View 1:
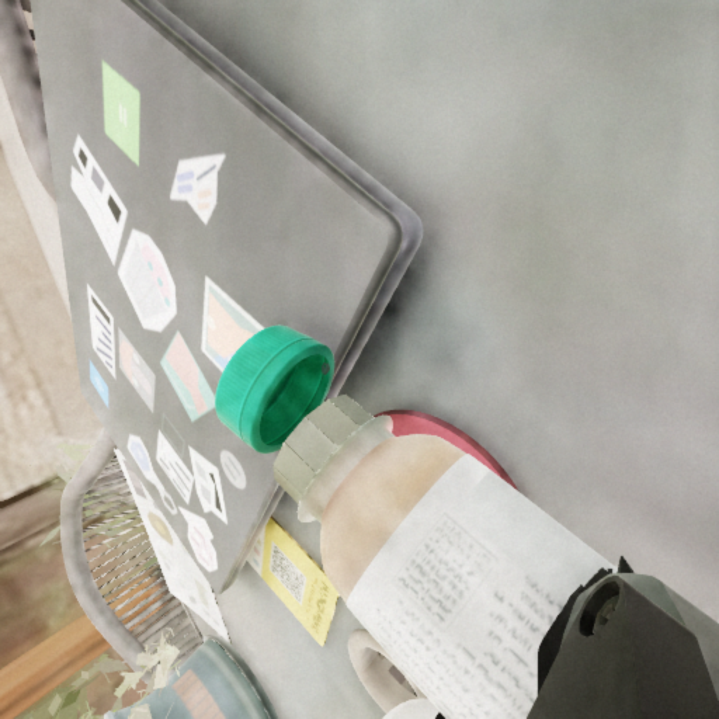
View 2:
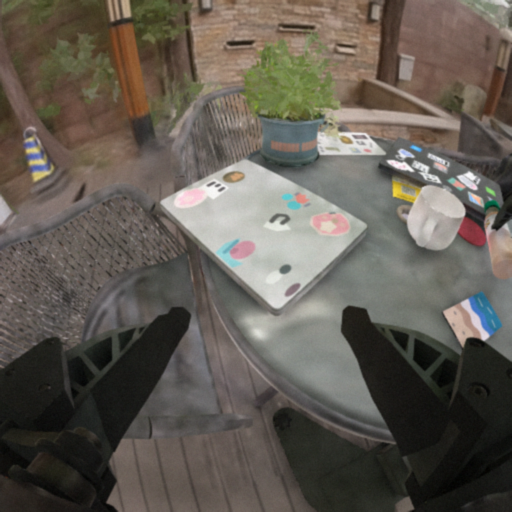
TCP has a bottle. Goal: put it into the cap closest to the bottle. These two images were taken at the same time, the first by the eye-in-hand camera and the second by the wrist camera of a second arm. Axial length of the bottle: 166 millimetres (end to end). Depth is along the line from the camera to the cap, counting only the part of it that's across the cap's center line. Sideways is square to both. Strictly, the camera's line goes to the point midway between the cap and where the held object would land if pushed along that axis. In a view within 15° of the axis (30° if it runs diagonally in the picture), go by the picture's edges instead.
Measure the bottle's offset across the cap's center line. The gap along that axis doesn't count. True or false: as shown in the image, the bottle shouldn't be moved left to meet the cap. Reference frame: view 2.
True

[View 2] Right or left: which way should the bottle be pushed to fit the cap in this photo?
It should be pushed to the right.

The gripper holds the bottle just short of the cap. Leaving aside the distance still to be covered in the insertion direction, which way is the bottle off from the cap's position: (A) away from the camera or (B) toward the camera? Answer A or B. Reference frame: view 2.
B

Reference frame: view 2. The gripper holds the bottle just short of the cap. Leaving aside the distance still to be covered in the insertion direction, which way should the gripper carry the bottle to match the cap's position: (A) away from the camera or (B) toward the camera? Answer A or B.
A

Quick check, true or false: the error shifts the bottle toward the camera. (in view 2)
True

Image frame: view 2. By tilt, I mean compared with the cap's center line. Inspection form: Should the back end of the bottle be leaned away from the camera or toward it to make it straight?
The back end should be leaned 8° away from the camera.

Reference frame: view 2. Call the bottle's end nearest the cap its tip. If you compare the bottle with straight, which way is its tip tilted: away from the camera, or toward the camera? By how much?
Away from the camera, 8 degrees

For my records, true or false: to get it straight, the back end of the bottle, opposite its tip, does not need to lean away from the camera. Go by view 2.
False
